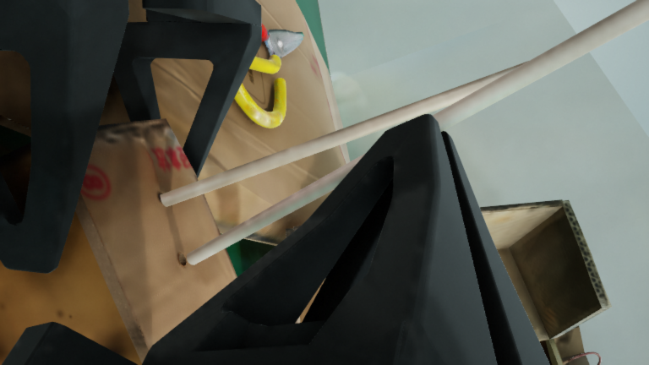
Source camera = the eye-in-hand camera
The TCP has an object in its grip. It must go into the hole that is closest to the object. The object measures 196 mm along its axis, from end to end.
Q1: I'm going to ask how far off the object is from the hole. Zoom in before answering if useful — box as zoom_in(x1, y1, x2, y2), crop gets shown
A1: zoom_in(150, 210, 290, 350)
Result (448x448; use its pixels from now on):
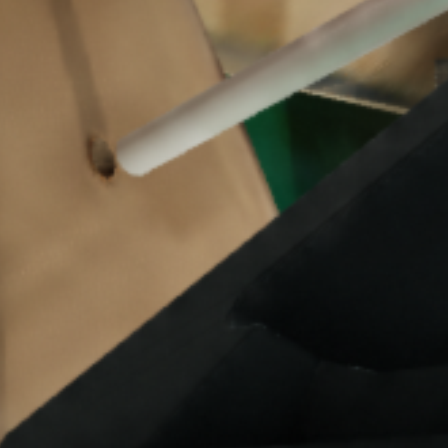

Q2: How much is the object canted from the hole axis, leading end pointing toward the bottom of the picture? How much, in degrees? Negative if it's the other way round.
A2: 7

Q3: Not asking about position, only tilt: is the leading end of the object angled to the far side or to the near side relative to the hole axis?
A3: Far side
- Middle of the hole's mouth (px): (103, 158)
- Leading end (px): (130, 156)
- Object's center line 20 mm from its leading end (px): (243, 94)
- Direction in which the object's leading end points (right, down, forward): [-0.72, 0.40, 0.56]
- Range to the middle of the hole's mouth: 19.7 cm
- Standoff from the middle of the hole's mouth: 4.3 mm
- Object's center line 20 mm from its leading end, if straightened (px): (290, 102)
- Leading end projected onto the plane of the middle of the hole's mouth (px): (96, 168)
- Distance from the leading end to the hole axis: 2.0 mm
